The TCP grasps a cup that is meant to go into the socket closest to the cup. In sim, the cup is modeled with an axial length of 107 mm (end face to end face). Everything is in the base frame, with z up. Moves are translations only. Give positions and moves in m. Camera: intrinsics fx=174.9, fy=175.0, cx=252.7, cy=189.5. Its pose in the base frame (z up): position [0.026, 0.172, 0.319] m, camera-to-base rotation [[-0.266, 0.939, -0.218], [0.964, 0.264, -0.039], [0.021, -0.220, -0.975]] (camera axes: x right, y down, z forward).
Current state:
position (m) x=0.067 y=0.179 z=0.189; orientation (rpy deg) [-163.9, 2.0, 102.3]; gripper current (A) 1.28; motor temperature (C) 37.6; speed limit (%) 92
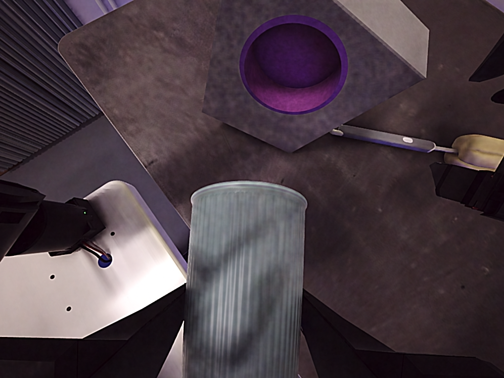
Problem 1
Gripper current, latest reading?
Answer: 1.28 A
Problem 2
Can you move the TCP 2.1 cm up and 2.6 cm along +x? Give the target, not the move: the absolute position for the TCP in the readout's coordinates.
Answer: x=0.093 y=0.179 z=0.210
